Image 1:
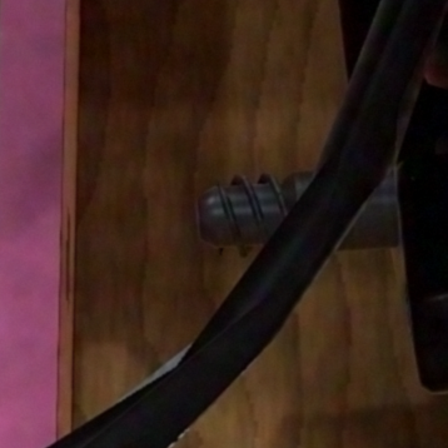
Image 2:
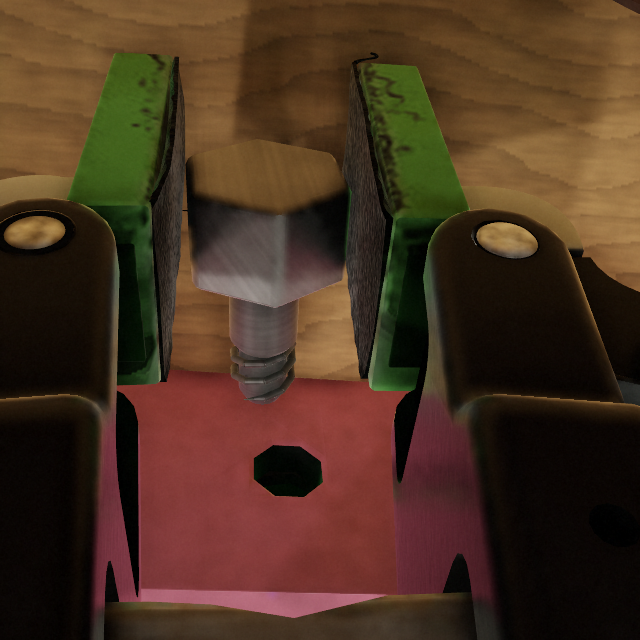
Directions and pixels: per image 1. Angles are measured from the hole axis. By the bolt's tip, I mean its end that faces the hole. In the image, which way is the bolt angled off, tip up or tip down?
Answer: Tip down
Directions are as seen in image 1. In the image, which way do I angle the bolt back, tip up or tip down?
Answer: Tip up
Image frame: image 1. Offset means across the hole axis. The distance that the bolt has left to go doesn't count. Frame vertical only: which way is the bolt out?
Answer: Toward the top
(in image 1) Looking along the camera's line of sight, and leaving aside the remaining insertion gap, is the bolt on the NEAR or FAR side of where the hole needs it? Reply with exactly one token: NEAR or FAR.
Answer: FAR
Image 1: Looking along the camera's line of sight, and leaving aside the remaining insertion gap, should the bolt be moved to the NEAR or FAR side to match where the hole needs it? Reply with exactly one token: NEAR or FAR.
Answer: NEAR
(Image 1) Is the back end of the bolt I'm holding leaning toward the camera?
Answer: No.
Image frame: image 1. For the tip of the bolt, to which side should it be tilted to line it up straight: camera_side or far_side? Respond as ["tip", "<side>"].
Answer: ["tip", "far_side"]
